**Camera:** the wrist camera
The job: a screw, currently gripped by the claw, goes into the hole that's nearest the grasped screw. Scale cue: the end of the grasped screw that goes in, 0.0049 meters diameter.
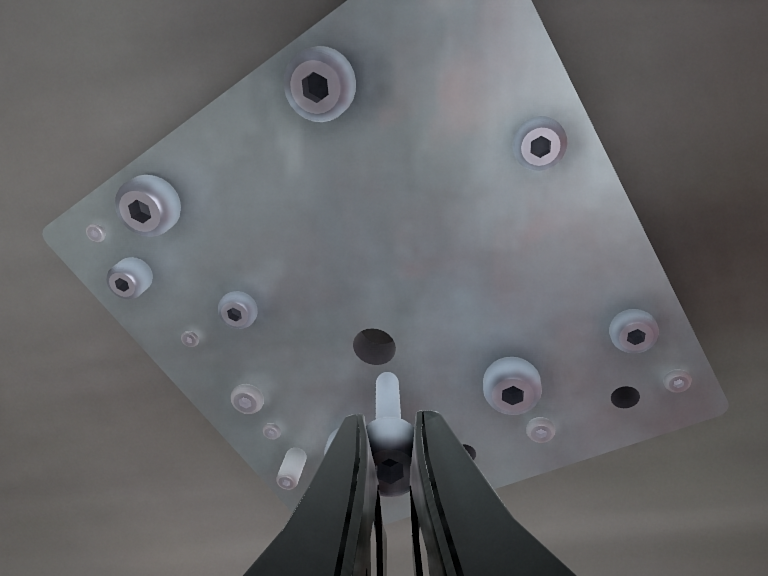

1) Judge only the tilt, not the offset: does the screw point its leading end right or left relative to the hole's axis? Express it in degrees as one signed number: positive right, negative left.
-6.7

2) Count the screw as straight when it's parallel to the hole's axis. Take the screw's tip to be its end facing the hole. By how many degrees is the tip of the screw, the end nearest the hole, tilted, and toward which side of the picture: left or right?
6.7° to the left

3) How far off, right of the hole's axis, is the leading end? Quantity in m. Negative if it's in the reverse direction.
0.0047

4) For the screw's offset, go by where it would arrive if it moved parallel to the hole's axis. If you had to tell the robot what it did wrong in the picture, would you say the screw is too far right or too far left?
I'd say it's too far right.

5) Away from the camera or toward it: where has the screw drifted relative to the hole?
Away from it

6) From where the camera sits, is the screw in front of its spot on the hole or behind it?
behind

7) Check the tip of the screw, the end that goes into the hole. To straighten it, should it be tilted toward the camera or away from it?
Toward the camera
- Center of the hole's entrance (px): (374, 347)
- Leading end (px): (387, 380)
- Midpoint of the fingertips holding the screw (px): (389, 444)
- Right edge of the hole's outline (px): (395, 352)
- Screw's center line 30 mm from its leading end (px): (389, 466)
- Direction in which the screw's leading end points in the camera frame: [-0.01, -0.32, 0.95]
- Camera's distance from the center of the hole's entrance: 13.1 cm
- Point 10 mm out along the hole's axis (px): (366, 372)
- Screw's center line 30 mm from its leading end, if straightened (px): (362, 486)
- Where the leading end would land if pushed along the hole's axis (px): (392, 358)
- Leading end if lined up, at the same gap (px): (367, 368)
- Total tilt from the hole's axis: 12.5 deg
